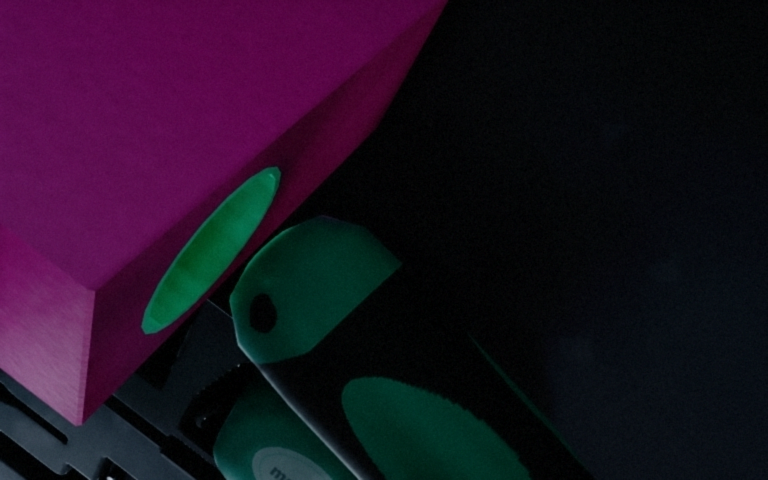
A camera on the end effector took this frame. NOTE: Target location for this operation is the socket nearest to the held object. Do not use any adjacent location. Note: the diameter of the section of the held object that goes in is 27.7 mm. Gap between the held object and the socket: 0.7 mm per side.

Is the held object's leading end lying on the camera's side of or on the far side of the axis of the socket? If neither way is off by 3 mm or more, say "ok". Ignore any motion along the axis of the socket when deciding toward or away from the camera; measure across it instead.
ok
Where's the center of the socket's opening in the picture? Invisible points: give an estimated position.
(216, 250)
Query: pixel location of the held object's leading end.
(269, 249)
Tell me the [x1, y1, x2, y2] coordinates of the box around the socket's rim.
[148, 174, 275, 325]
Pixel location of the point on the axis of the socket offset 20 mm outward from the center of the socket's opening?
(319, 328)
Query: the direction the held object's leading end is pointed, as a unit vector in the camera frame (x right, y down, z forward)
[-0.69, -0.72, 0.06]
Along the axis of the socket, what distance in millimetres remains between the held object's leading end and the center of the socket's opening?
6 mm
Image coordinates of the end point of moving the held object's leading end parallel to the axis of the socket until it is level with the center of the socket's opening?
(238, 226)
